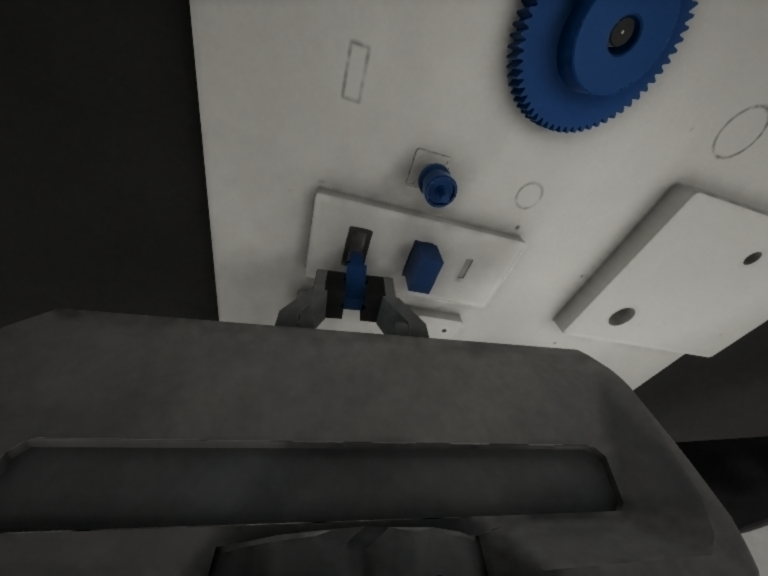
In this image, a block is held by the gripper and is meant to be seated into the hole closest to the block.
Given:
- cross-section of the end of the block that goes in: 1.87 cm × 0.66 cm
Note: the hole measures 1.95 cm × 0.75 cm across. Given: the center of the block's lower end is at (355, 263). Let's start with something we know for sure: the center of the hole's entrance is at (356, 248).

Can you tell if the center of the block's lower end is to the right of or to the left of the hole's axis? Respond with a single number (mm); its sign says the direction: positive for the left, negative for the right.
1
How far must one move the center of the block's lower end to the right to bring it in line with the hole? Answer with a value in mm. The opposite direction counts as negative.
1
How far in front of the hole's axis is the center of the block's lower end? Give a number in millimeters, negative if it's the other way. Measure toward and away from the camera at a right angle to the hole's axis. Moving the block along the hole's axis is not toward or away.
-7
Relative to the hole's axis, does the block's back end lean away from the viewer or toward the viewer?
Away
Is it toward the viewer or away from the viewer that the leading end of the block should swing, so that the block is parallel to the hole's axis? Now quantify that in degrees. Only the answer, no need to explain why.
15° away
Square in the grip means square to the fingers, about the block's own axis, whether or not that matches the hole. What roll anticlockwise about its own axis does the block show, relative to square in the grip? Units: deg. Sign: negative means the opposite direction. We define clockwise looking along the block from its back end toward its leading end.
0
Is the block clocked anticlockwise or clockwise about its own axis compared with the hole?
Anticlockwise
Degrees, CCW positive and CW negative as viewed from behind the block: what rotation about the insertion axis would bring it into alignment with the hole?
-5°
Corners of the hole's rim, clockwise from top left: (353, 230), (367, 233), (359, 264), (345, 261)
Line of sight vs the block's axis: 49°
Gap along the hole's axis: 4 mm
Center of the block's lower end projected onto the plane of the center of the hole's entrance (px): (355, 259)
